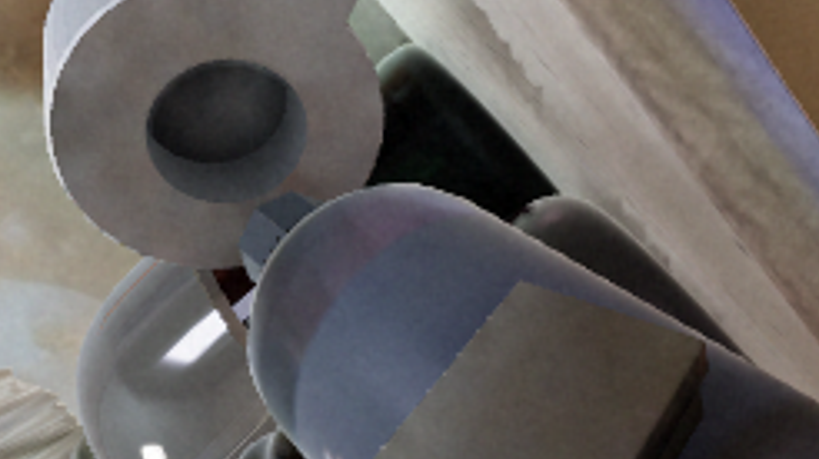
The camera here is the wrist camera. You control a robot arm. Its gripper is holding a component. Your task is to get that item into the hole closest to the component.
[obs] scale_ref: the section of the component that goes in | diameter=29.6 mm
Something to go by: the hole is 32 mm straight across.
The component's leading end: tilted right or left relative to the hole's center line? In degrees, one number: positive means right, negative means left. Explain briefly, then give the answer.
Leading end at (286, 239)
30 mm back along its center line: (369, 306)
If it were straight, that would be at (327, 329)
The difference has a component of 48.5 px right
At about 5.84 px/mm, that's 48.5 / 5.84 = 8.3 mm
Its tail end leans asin(8.3 / 30) = 16° that way, so its leading end points left
Answer: -16
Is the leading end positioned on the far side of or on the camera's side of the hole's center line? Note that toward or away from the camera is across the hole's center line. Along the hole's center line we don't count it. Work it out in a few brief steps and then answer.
Leading end at (286, 239), hole at (230, 134)
Gap along the axis ≈ 19.3 mm
Pushed straight in, it lands at (266, 193)
Its miss has a component of 67.3 px away from the camera
Scale that way ≈ 4.25 px/mm
Offset = 67.3 / 4.25 = 15.8 mm
Answer: far side
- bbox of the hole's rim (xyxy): [145, 59, 307, 203]
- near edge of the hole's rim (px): (198, 64)
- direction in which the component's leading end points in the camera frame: [-0.65, -0.41, 0.64]
